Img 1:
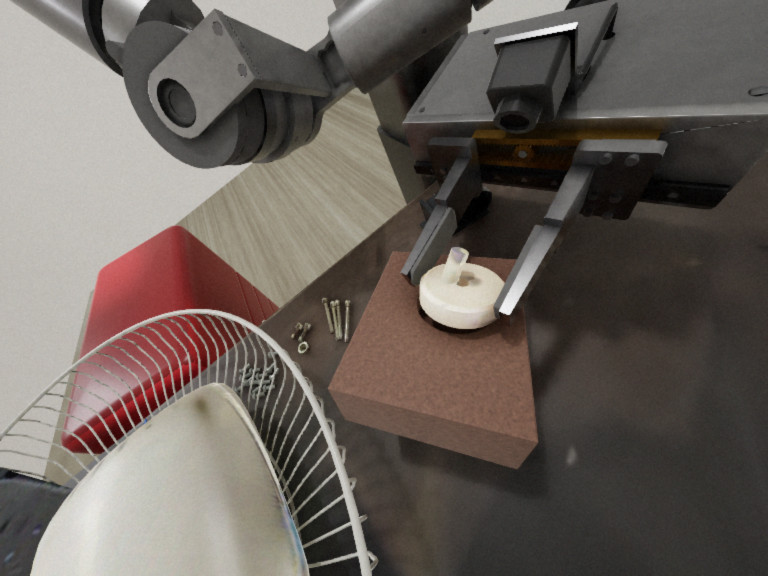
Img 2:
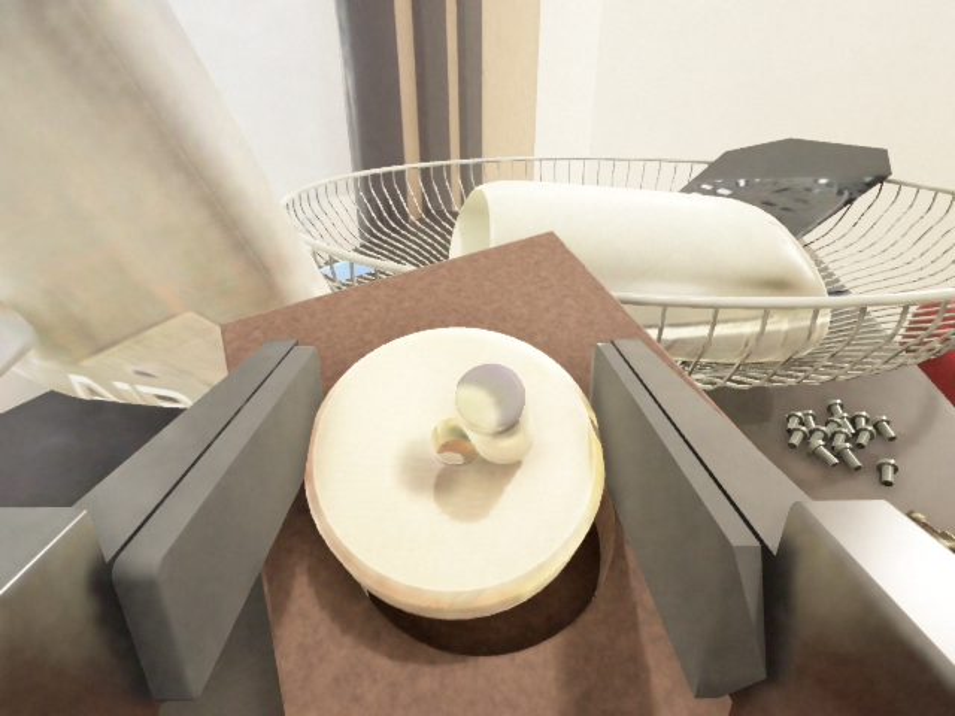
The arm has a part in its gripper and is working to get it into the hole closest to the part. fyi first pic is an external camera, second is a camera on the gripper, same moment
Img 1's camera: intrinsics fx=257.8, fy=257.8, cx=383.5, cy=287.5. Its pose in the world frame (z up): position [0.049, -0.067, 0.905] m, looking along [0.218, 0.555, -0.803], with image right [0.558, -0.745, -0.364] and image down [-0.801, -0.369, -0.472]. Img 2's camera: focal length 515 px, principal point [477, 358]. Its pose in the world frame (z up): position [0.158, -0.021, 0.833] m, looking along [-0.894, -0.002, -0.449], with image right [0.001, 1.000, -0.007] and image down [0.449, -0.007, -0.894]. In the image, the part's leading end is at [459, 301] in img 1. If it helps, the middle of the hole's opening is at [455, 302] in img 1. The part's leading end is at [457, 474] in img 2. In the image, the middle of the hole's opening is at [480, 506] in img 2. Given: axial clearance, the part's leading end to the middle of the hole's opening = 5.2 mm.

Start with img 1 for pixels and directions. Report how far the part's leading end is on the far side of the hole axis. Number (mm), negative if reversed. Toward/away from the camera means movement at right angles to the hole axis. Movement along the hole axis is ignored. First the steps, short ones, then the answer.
Img 1: leading end at [459, 301], hole at [455, 302]
Img 2: leading end at [457, 474], hole at [480, 506]
Let g be the gap along the axis, d the offset away from img 1's camera, and s the offset to the right in img 1
s ≈ 2.0 mm
In img 1 it looks 0.6 mm out along the axis: 0.7 g + 0.71 d - 0.01 s = 0.6
In img 2 it looks 4.8 mm out along the axis: 0.43 g - 0.81 d - 0.4 s = 4.8
Solving: g = 5.1 mm, d = -4.2 mm
Answer: -4.2
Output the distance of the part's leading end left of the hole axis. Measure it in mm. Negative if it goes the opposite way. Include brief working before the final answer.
Leading end at [459, 301], hole at [455, 302]
Gap along the axis ≈ 5.2 mm
Pushed straight in, it lands at [459, 308]
Its miss has a component of 4.0 px right
Scale that way ≈ 1.94 px/mm
Offset = 4.0 / 1.94 = 2.1 mm
Answer: -2.1
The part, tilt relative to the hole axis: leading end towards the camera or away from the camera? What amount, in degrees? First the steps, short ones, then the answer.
If it were straight, the part would be seen about 45° from end-on
It's seen about 51° from end-on
Its rear end leans 51 - 45 = 6° away from the camera, so its leading end points towards the camera
Answer: Towards, 6°
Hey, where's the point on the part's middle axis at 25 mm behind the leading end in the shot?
[465, 259]
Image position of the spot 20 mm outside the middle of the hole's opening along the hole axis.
[457, 274]
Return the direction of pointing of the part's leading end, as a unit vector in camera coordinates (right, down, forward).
[0.07, 0.81, 0.59]
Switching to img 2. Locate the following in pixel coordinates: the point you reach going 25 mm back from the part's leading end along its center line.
[453, 391]
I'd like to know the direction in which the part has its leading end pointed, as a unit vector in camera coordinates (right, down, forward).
[-0.02, 0.57, 0.82]
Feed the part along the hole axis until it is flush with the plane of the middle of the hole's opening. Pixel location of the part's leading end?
[458, 490]
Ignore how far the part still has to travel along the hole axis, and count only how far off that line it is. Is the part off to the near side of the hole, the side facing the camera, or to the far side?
far
